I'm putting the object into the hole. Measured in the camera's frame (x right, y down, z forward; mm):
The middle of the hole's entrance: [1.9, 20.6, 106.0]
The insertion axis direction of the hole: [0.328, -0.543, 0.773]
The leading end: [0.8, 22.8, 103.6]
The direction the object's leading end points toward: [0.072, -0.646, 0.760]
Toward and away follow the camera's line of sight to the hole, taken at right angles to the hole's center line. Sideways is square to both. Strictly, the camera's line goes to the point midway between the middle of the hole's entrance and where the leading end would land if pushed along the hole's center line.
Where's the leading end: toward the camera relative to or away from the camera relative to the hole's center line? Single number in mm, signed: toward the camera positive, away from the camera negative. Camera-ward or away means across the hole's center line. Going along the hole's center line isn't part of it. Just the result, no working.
-0.4
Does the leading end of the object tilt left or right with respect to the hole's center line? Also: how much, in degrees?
Left, 16 degrees
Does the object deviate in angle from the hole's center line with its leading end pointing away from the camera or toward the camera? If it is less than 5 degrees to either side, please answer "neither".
neither
